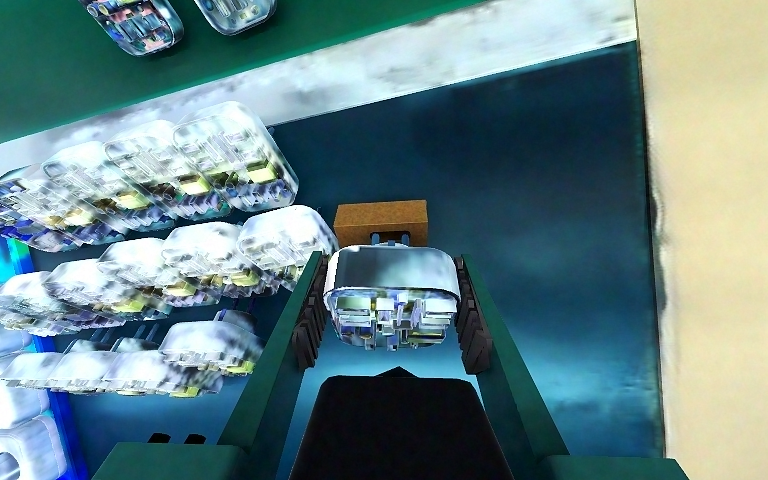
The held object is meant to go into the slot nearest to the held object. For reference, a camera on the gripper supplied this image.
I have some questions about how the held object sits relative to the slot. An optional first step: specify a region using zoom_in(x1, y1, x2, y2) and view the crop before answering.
zoom_in(280, 170, 480, 370)
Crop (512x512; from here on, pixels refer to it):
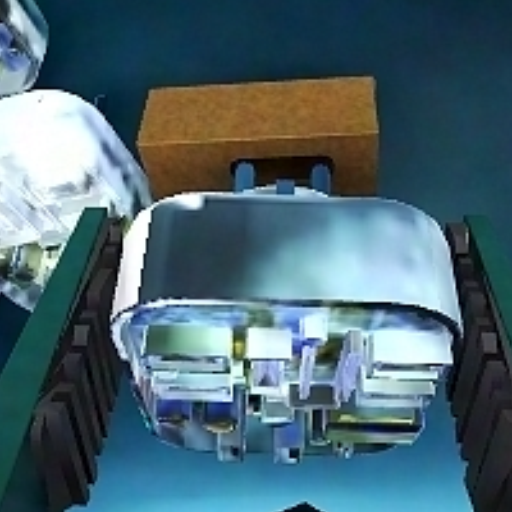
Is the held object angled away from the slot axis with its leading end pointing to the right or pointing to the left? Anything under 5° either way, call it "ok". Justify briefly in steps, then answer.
Leading end at (282, 165)
50 mm back along its center line: (280, 354)
If it were straight, that would be at (277, 340)
The difference has a component of 3.2 px to the right
At about 4.92 px/mm, that's 3.2 / 4.92 = 0.7 mm
Its tail end leans asin(0.7 / 50) = 1° that way, so its leading end points to the left
=> ok
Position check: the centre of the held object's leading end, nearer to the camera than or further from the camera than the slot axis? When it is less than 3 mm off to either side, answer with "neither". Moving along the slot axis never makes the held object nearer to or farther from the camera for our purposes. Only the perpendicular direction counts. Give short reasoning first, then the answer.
Leading end at (282, 165), slot at (282, 168)
Gap along the axis ≈ 1.1 mm
Pushed straight in, it lands at (283, 162)
Its miss has a component of 6.0 px nearer to the camera
Scale that way ≈ 2.79 px/mm
Offset = 6.0 / 2.79 = 2.2 mm
=> neither
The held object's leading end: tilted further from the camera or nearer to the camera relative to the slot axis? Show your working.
If it were straight, the held object would be seen about 44° from end-on
It's seen about 51° from end-on
Its tail end leans 51 - 44 = 7° further from the camera, so its leading end points nearer to the camera
=> Nearer
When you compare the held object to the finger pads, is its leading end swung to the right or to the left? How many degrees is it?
0°
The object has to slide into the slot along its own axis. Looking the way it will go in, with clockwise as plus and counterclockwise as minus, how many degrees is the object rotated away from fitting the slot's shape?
+7°
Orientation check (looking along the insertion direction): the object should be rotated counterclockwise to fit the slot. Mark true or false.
True
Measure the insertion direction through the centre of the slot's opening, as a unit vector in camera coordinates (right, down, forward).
[0.04, -0.71, 0.70]
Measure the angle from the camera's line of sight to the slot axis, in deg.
45
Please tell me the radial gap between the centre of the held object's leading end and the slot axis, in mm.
2.2
